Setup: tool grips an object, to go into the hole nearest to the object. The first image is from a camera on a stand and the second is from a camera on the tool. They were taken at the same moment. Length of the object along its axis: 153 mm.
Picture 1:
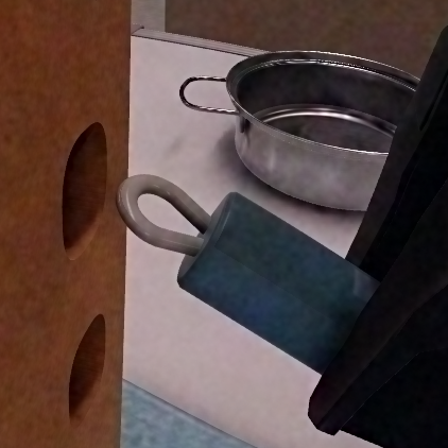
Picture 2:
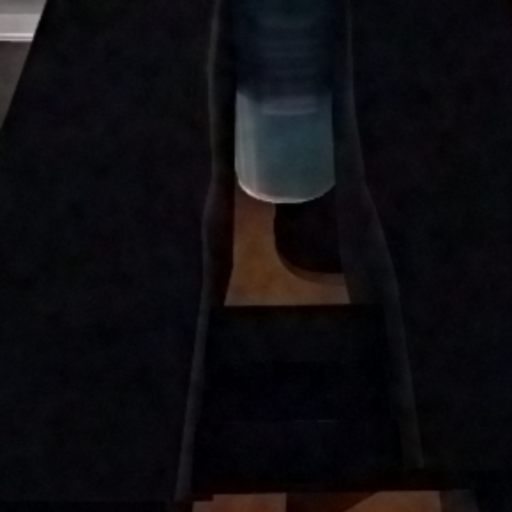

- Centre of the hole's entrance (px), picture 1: (86, 190)
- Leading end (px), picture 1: (119, 186)
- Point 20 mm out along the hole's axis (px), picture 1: (248, 218)
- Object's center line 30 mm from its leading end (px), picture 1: (308, 303)
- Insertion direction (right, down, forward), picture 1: [-0.94, -0.19, 0.28]
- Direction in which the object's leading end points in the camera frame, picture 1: [-0.86, -0.51, -0.04]
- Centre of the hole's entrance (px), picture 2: (332, 218)
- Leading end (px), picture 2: (287, 198)
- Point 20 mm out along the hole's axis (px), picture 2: (342, 220)
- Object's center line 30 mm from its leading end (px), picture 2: (287, 66)
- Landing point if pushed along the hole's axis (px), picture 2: (287, 199)
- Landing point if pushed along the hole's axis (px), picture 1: (102, 183)
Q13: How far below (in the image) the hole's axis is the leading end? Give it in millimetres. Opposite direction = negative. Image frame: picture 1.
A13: -1
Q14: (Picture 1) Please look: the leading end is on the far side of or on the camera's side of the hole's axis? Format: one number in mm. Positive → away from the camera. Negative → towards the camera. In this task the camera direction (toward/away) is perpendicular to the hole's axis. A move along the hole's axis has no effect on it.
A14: +6
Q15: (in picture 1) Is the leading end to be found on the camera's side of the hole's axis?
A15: No
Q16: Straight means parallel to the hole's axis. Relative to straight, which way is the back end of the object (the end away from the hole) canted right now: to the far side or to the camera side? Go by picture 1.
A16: Far side
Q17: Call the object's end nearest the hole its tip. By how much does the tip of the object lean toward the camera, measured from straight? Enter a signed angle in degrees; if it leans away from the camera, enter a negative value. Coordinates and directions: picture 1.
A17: 15°
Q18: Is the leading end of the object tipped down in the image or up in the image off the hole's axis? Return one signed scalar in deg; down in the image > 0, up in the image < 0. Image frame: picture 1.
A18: -22
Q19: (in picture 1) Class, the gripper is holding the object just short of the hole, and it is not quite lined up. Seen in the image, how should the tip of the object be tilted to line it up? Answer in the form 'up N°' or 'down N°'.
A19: down 22°
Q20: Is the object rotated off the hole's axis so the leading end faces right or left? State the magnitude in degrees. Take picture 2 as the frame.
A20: 0°
